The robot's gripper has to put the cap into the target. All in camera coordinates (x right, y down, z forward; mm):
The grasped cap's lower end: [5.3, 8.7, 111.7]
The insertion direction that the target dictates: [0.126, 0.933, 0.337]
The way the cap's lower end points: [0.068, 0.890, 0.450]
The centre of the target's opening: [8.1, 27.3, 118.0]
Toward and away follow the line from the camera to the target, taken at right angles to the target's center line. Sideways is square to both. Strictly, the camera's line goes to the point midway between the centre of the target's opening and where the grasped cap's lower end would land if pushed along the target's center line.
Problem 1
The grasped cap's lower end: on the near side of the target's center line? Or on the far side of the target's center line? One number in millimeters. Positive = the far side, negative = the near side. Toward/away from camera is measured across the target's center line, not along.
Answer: 0.4

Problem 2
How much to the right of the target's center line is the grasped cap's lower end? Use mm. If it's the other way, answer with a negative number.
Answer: -0.3

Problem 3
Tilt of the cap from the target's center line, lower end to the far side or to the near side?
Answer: Far side

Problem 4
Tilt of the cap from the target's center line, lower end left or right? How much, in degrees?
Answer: Left, 3.3 deg
